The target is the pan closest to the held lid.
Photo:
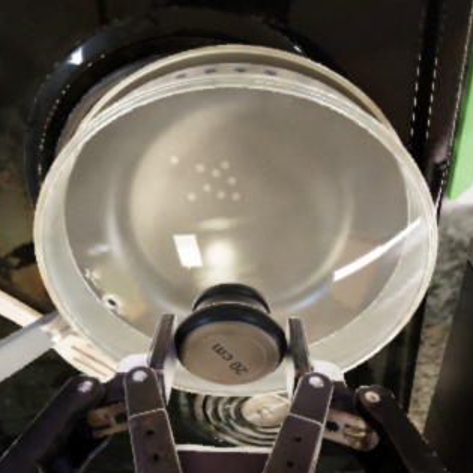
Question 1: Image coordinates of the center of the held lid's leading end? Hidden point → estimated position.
[233, 251]
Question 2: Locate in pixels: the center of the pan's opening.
[233, 248]
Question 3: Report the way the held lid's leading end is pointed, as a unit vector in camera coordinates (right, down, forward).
[0.04, -0.68, 0.73]
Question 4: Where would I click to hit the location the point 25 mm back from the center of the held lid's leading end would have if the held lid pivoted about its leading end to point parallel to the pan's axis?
[233, 276]
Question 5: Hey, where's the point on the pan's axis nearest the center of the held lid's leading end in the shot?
[233, 256]
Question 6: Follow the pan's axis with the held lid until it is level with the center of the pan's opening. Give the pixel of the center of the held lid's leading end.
[234, 243]
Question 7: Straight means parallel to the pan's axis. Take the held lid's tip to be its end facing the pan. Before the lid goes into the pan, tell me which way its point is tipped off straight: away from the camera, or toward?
Toward
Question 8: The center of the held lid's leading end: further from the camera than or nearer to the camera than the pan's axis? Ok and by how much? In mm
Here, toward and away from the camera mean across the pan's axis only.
3.5 mm nearer
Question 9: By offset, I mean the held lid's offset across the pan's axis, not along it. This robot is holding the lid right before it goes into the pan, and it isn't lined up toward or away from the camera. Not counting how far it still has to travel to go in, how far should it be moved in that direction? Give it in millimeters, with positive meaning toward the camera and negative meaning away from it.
-3.5 mm
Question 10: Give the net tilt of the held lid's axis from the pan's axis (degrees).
3.3
